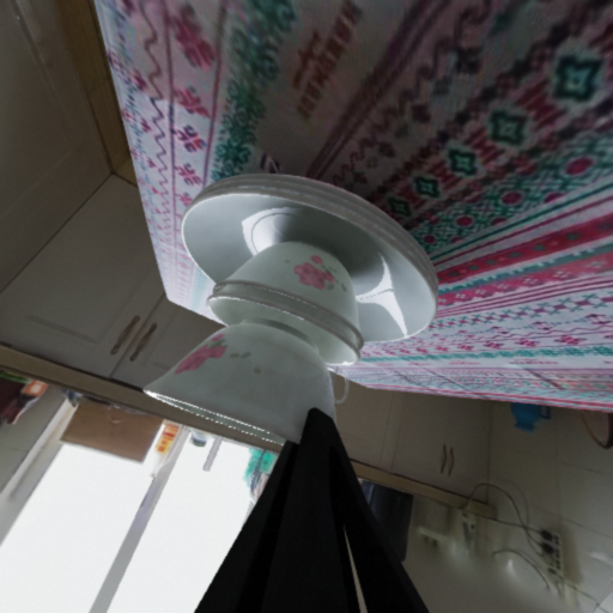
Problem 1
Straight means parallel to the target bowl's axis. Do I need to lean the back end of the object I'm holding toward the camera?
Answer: No.
